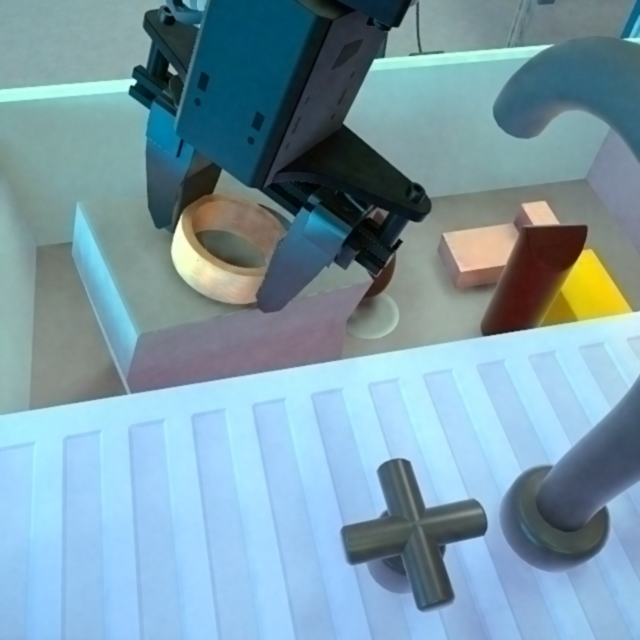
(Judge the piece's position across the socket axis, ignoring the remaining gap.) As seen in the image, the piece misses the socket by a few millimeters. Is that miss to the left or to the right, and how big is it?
To the left, 6.9 mm
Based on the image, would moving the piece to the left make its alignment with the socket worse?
Yes
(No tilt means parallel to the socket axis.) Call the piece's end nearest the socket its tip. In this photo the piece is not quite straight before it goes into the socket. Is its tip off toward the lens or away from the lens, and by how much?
Toward the lens, 4°
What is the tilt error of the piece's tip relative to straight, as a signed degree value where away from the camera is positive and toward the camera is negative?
-4°
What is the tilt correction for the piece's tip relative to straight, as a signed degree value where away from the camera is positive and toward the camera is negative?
+4°
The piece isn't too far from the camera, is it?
No, it isn't.
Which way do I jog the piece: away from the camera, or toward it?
away
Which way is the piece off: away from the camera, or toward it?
toward
